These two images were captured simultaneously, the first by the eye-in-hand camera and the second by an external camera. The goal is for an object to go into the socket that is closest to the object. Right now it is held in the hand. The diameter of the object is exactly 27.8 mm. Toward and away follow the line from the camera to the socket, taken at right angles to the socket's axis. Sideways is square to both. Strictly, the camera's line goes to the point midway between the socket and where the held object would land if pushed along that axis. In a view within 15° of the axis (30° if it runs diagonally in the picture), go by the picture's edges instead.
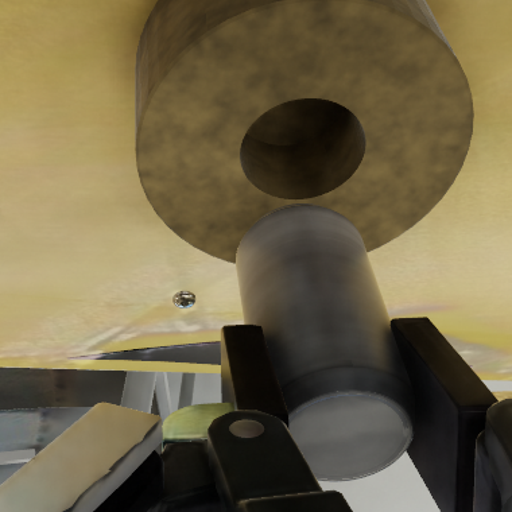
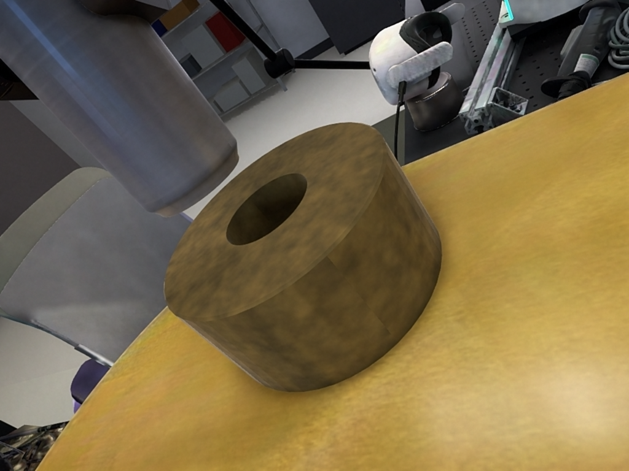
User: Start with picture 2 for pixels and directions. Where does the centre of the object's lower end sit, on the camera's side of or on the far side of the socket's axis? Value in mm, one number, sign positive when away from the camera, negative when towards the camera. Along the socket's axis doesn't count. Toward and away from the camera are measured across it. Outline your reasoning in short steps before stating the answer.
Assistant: Picture 2: leading end at [200, 185], socket at [265, 207]
Picture 1: leading end at [296, 247], socket at [302, 151]
Let g be the gap along the axis, d the offset away from picture 2's camera, and s the offset to the right in picture 2
s ≈ -8.9 mm
In picture 2 it looks 14.6 mm out along the axis: 0.91 g + 0.41 d + 0.02 s = 14.6
In picture 1 it looks 20.3 mm out along the axis: 0.61 g - 0.76 d - 0.23 s = 20.3
Solving: g = 19.9 mm, d = -8.1 mm
Answer: -8.1

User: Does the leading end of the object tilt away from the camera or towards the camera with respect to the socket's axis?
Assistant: Towards

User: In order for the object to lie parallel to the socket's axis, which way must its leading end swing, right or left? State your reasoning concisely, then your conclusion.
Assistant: Leading end at [200, 185]
30 mm back along its center line: [111, 79]
If it were straight, that would be at [105, 83]
The difference has a component of 6.5 px right
At about 4.68 px/mm, that's 6.5 / 4.68 = 1.4 mm
Its rear end leans asin(1.4 / 30) = 3° that way, so its leading end points left
Answer: Right

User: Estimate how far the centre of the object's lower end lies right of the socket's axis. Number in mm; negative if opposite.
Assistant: -8.9
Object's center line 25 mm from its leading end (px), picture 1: [315, 324]
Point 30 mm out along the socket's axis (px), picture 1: [324, 238]
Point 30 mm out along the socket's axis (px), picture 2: [194, 125]
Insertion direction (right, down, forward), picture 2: [0.54, 0.66, 0.52]
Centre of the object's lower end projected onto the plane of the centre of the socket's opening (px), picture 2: [249, 237]
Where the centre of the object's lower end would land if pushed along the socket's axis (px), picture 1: [285, 191]
